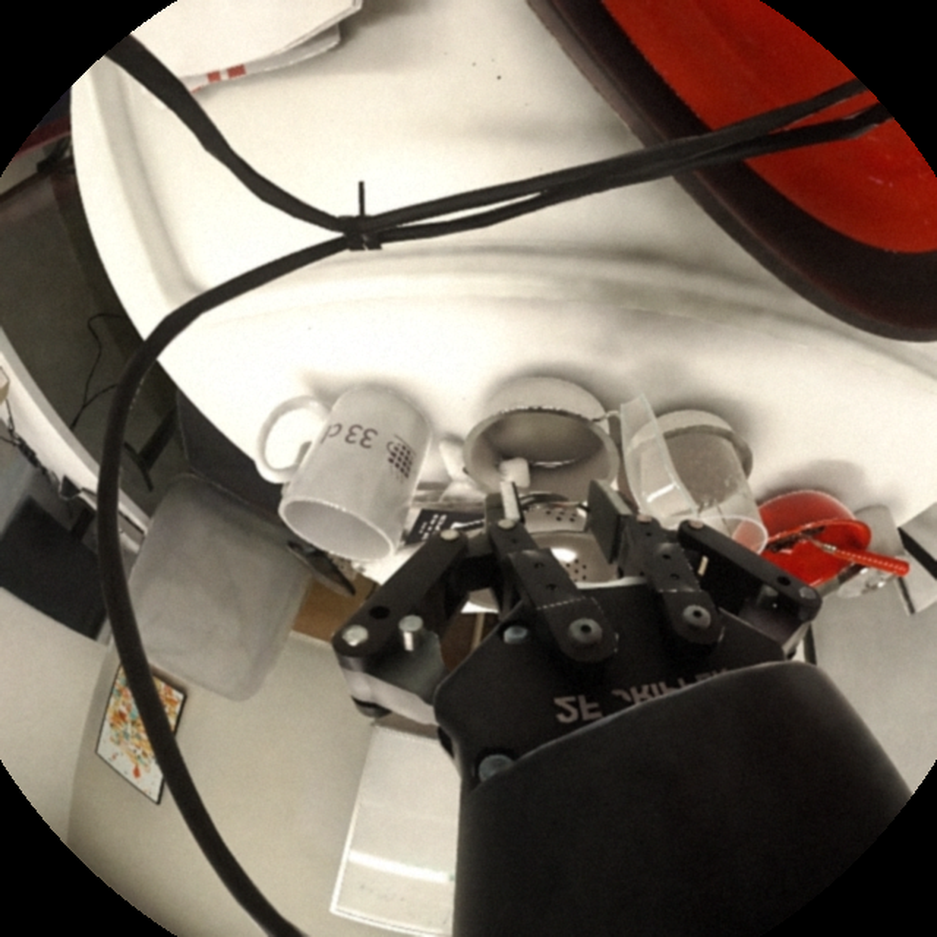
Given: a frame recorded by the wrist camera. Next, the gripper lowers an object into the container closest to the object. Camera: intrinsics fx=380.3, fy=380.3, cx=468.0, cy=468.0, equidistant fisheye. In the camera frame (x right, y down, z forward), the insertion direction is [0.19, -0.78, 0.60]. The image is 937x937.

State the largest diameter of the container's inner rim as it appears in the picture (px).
142 px

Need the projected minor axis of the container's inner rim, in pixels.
91 px

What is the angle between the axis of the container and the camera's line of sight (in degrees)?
51 degrees

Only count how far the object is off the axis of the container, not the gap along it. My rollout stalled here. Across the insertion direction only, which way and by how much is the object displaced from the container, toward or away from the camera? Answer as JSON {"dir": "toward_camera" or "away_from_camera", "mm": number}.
{"dir": "away_from_camera", "mm": 12.9}

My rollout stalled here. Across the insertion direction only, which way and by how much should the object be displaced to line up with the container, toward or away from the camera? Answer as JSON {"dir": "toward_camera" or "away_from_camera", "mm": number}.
{"dir": "toward_camera", "mm": 12.9}

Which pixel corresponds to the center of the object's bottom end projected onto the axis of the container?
[535, 509]

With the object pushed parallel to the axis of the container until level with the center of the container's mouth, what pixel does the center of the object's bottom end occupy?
[537, 478]

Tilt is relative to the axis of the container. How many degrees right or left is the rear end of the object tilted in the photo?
11° right.

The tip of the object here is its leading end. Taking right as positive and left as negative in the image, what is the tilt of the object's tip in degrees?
-11°

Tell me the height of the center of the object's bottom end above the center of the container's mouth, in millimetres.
32.8 mm

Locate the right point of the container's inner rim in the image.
[610, 472]

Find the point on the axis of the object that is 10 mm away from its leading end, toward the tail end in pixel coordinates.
[534, 534]

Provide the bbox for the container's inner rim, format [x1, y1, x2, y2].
[469, 413, 611, 505]

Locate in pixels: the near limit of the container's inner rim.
[544, 413]

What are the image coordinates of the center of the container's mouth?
[540, 465]

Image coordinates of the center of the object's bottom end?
[533, 520]

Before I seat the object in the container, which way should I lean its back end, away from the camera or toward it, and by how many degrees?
Away from the camera, by 3 degrees.

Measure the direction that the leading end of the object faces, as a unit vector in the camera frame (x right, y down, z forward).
[0.00, -0.74, 0.67]
